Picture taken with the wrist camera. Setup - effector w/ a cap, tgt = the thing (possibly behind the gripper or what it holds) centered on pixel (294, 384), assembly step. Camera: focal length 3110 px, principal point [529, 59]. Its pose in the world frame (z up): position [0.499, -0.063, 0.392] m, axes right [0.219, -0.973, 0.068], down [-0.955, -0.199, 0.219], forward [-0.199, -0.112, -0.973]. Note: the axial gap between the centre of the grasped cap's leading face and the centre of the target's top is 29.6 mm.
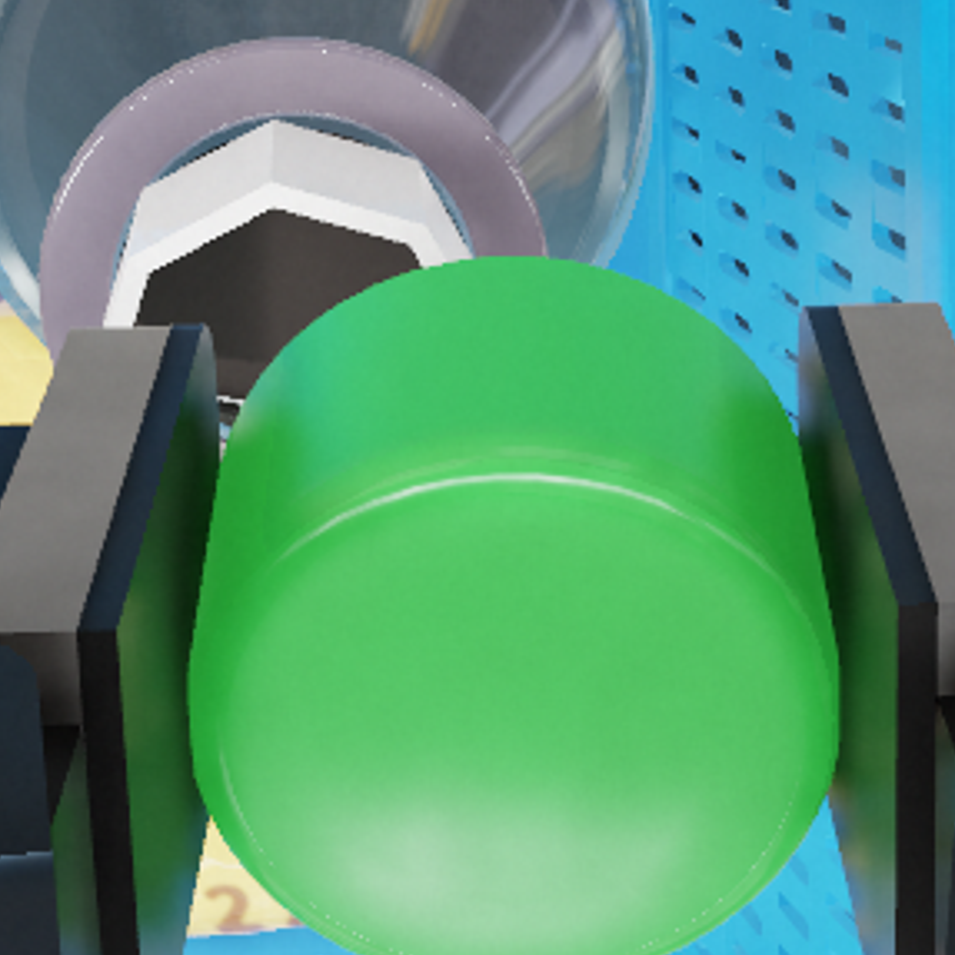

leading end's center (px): [512, 519]
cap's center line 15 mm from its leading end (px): [514, 690]
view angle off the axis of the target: 19°
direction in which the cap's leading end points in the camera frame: [-0.01, -0.40, 0.92]
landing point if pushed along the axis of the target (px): [482, 343]
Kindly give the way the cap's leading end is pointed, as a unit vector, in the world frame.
[0.20, -0.01, -0.98]
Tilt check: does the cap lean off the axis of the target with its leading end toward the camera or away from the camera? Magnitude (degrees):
toward, 11°
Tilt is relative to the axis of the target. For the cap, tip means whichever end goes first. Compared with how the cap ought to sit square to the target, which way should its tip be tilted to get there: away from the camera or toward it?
Away from the camera
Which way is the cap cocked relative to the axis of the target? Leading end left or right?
right
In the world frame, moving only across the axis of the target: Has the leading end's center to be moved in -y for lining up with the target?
no
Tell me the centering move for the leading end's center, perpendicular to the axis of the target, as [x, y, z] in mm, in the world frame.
[-4.8, 10.7, 0.0]
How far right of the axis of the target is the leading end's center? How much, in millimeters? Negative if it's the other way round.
11.6
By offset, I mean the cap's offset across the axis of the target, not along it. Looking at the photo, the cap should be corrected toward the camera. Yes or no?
No
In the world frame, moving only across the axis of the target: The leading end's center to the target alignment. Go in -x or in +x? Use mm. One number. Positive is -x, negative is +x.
4.8
